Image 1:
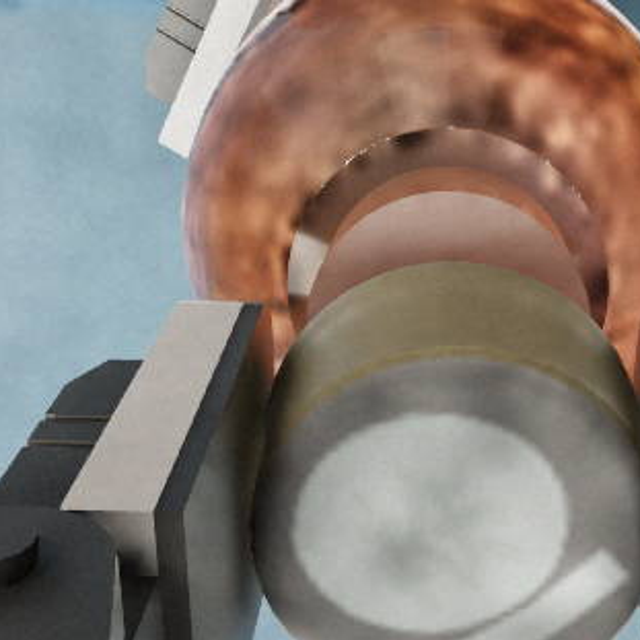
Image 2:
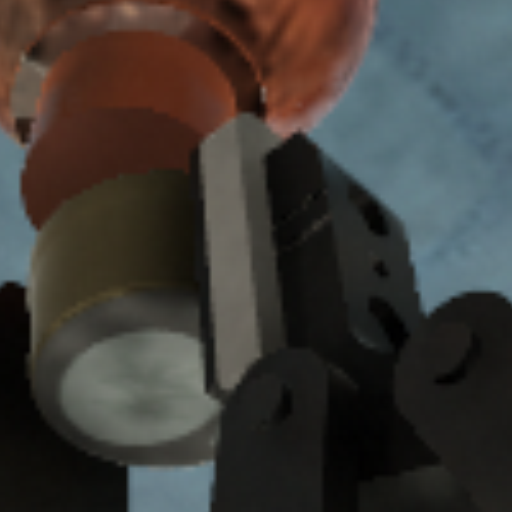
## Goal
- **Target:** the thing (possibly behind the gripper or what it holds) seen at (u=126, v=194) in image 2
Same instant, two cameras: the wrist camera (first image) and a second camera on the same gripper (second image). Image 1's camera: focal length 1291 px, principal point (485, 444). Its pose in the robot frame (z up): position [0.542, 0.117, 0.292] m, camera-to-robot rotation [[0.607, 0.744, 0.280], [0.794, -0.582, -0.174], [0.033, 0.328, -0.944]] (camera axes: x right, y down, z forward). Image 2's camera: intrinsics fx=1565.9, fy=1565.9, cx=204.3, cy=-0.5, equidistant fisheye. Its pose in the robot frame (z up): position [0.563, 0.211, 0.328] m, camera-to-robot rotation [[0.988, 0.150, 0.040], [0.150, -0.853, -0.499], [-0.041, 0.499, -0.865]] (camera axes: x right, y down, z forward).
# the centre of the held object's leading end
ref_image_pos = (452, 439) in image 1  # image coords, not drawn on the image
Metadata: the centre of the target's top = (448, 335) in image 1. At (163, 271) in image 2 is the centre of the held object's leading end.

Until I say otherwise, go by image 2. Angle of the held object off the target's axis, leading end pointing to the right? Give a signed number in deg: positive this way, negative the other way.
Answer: -5
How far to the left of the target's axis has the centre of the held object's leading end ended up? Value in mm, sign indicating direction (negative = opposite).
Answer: -5.3
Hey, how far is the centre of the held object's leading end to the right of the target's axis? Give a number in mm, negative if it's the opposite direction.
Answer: 5.3
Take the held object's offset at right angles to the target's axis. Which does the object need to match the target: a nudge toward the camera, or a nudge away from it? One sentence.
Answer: It needs a nudge toward the camera.
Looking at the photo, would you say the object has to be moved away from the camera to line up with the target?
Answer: No
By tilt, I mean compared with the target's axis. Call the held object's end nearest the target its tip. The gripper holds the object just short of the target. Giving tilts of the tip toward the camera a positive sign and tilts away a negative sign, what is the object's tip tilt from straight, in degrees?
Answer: +4°
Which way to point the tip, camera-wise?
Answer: Away from the camera.
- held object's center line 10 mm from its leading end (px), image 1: (455, 495)
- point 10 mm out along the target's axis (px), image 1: (449, 366)
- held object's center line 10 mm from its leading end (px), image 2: (165, 334)
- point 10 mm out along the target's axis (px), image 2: (119, 248)
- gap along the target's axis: 8.2 mm
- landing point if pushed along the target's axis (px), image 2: (168, 227)
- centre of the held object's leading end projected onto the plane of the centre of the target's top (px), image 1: (451, 409)
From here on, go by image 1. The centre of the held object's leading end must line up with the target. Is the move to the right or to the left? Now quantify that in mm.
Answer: 0.1 mm left
